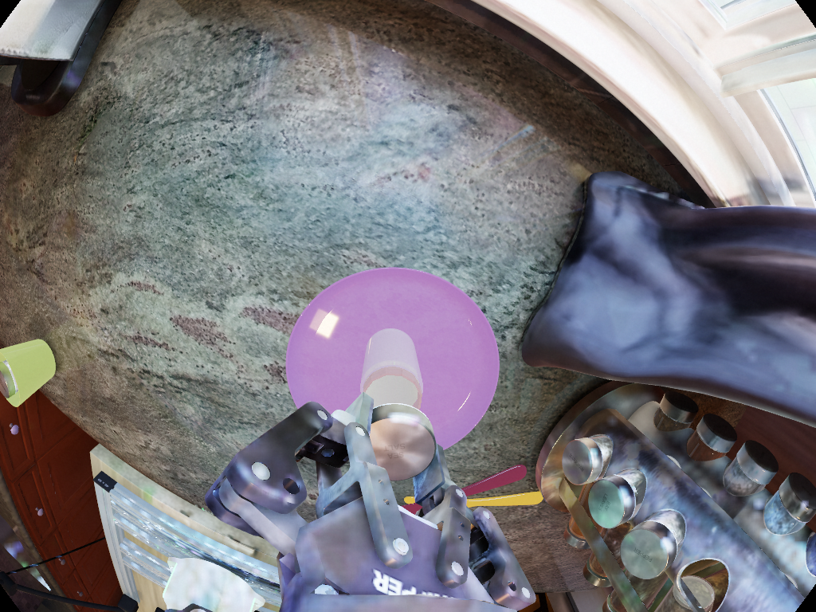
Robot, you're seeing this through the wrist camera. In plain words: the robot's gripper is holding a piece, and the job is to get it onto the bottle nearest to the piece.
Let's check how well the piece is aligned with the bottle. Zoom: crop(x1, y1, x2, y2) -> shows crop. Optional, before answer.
crop(300, 330, 450, 480)
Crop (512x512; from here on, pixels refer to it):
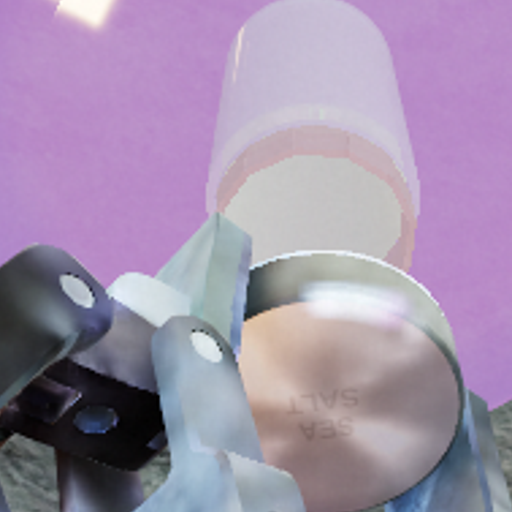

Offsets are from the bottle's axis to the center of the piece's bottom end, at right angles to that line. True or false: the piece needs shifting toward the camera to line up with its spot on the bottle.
True

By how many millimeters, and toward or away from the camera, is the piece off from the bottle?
6 mm away from the camera.
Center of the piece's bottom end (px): (320, 365)
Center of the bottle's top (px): (314, 239)
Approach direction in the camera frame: [-0.06, -0.23, 0.97]
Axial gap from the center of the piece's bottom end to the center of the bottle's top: 32 mm
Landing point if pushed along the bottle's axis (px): (316, 268)
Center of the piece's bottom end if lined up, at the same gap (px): (317, 334)
